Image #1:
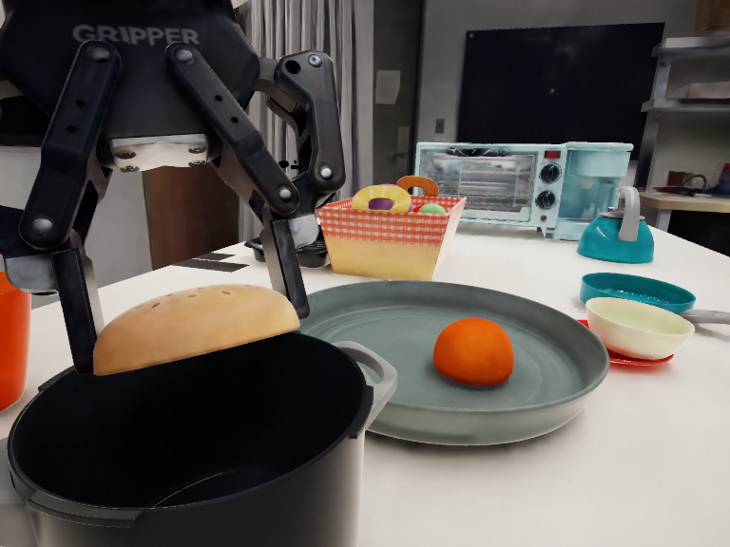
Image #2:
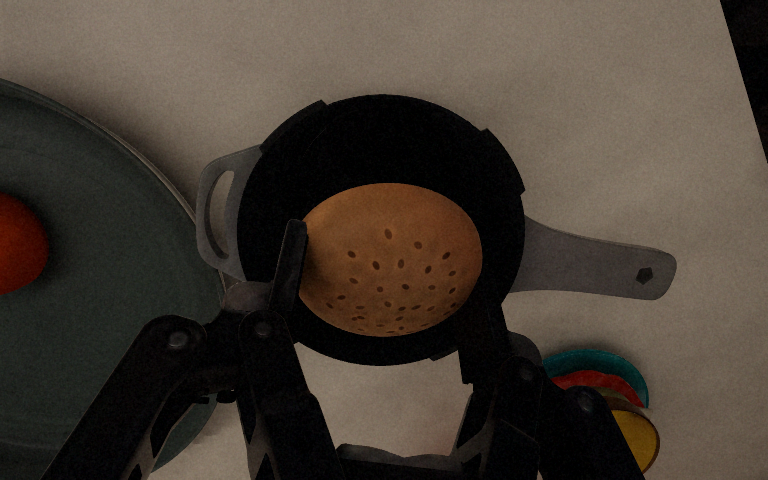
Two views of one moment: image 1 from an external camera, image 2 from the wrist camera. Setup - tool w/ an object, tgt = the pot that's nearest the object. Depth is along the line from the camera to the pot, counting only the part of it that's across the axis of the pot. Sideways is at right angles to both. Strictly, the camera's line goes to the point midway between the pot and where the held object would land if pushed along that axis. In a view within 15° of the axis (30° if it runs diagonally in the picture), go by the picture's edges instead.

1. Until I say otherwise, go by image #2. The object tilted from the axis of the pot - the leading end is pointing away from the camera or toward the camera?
toward
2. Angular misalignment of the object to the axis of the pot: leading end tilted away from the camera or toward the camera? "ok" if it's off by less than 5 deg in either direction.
toward
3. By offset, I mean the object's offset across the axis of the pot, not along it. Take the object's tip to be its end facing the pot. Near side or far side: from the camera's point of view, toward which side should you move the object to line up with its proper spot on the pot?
Far side
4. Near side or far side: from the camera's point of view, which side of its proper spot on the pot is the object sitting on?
Near side
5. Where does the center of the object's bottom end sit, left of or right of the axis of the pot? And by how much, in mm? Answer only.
1 mm right
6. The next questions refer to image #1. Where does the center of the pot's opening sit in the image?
[209, 388]
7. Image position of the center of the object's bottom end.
[206, 350]
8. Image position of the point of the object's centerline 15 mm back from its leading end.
[198, 308]
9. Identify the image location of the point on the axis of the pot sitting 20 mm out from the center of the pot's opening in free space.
[206, 336]
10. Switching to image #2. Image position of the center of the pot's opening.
[382, 245]
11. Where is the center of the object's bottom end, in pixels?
[385, 256]
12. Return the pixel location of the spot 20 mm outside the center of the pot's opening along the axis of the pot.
[384, 264]
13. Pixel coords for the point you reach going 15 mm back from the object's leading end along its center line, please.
[385, 288]
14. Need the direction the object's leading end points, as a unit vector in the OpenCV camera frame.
[0.01, -0.68, 0.73]
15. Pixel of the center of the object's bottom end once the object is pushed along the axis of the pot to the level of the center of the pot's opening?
[384, 242]
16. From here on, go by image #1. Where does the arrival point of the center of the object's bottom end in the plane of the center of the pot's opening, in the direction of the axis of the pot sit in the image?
[209, 389]
